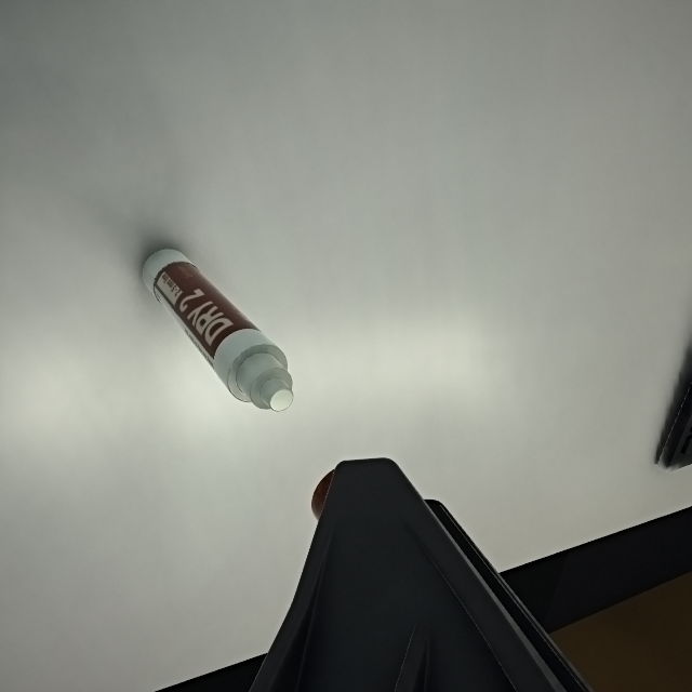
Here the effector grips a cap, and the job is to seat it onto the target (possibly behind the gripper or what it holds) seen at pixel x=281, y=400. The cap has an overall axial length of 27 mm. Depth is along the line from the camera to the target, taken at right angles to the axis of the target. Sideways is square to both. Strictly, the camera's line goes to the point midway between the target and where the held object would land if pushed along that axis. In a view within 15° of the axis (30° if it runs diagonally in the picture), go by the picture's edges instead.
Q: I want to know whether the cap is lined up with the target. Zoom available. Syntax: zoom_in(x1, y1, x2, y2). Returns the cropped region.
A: zoom_in(220, 330, 430, 540)
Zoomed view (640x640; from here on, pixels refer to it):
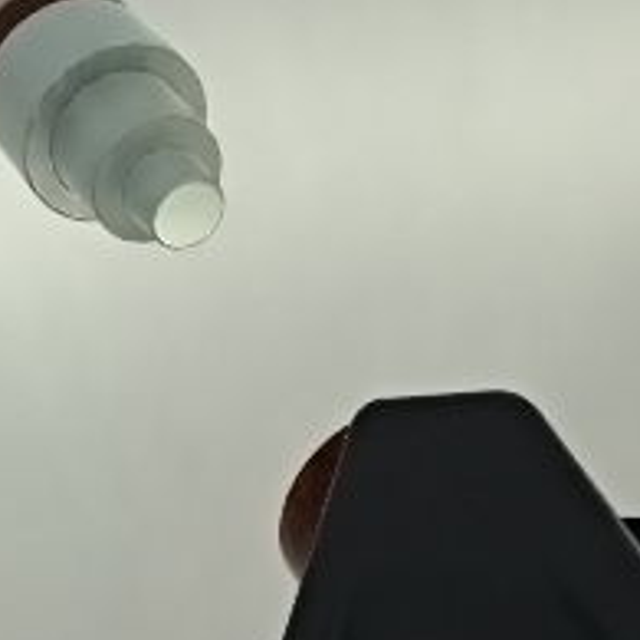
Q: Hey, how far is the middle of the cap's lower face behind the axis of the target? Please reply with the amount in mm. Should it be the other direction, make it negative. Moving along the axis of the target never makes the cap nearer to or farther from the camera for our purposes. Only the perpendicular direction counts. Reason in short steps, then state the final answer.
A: Leading end at (373, 499), target at (188, 215)
Gap along the axis ≈ 32.5 mm
Pushed straight on, it lands at (173, 269)
Its miss has a component of 30.5 px away from the viewer
Scale that way ≈ 9.7 px/mm
Offset = 30.5 / 9.7 = 3.1 mm
=> 3.1
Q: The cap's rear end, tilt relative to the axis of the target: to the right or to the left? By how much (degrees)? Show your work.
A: Leading end at (373, 499)
10 mm back along its center line: (448, 589)
If it were straight, that would be at (449, 588)
The difference has a component of 2.2 px to the left
At about 15.78 px/mm, that's 2.2 / 15.78 = 0.1 mm
Its rear end leans asin(0.1 / 10) = 1° that way, so its leading end points to the right
=> left, 1°
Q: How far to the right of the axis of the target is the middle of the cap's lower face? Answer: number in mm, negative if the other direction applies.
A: -3.7
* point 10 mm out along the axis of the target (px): (244, 275)
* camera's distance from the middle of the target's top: 16.2 cm
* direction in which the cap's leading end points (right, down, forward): [-0.49, -0.40, 0.77]
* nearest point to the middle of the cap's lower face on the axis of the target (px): (392, 437)
